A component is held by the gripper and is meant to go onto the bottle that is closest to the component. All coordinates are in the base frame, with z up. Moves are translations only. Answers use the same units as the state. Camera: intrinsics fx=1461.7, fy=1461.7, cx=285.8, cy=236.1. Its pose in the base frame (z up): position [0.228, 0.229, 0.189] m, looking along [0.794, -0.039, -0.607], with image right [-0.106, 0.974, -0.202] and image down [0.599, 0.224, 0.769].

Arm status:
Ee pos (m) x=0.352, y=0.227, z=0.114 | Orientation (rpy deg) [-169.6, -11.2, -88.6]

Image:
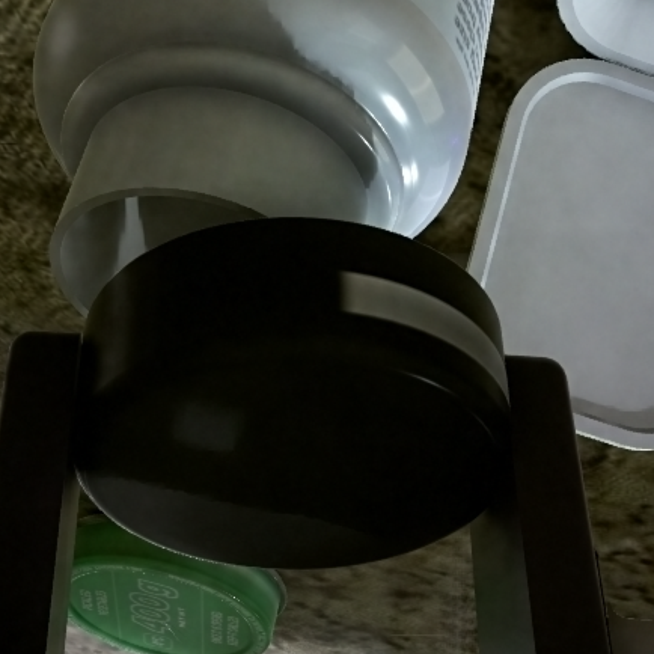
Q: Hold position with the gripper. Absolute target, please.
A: x=0.352, y=0.227, z=0.114
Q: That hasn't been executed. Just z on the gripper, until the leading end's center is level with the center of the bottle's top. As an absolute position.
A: x=0.352, y=0.227, z=0.105
